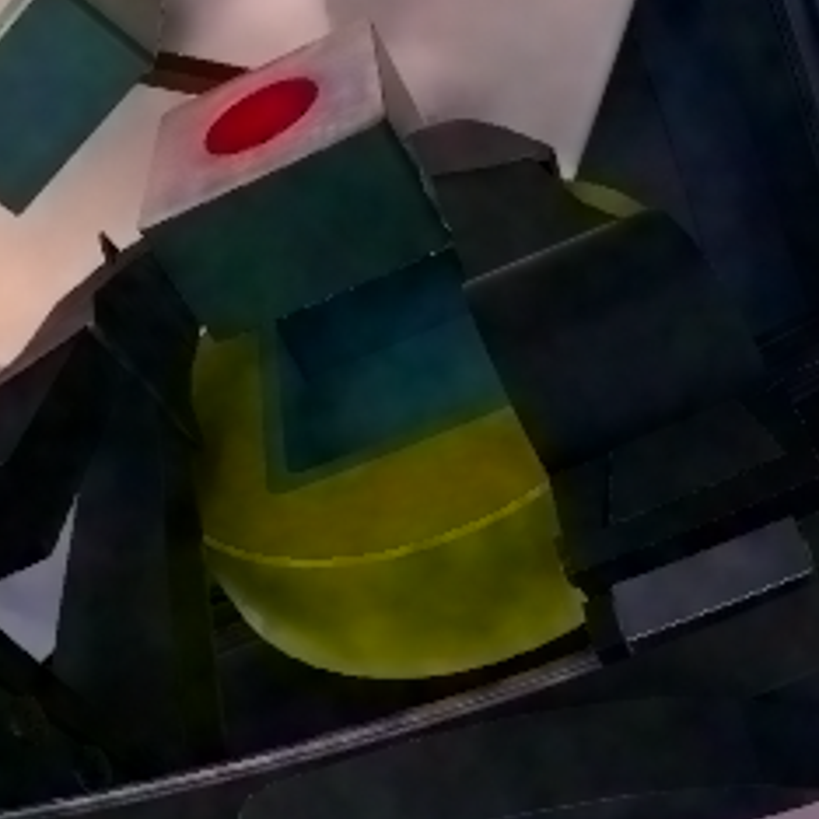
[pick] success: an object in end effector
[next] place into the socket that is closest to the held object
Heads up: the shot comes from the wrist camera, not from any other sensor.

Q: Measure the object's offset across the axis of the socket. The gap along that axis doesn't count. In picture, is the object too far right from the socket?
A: No

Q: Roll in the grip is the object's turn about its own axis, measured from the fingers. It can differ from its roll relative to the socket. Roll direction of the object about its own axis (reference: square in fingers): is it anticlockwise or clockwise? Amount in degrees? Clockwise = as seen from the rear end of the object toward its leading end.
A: 0 degrees

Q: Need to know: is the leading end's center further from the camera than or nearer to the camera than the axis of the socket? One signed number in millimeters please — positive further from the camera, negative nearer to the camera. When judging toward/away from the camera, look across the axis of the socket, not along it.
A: 16

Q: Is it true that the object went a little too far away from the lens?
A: Yes

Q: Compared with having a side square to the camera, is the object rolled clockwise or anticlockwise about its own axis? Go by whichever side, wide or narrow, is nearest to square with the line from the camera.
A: clockwise

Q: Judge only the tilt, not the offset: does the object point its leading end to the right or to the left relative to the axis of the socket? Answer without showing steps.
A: right
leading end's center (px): (327, 230)
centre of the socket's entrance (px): (404, 342)
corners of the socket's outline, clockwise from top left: (274, 319), (502, 225), (564, 367), (286, 477)
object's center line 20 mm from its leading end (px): (264, 123)
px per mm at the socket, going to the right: 7.0
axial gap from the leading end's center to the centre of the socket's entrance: 14 mm
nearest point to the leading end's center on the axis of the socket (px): (368, 269)
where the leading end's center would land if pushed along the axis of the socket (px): (362, 299)
